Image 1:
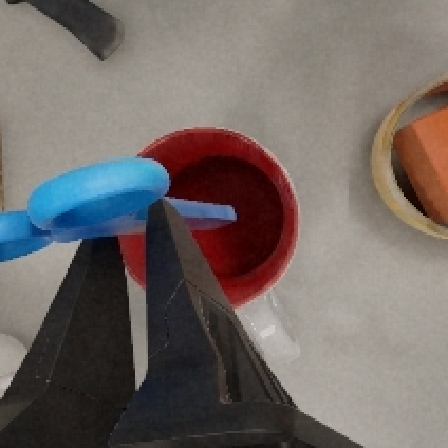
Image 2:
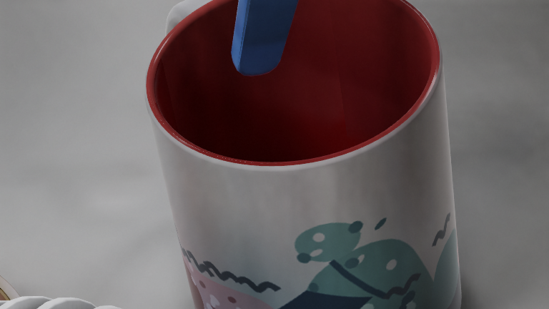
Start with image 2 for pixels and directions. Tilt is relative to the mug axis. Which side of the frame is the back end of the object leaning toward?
Right
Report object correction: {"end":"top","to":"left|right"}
{"end":"top","to":"left"}
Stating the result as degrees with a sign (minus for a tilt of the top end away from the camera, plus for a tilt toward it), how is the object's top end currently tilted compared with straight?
+3°
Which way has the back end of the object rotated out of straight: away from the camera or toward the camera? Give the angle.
Toward the camera, 3°
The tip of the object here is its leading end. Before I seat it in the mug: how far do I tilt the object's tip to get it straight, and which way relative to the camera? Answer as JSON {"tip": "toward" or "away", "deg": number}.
{"tip": "toward", "deg": 3}
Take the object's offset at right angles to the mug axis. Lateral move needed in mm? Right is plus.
10.9 mm
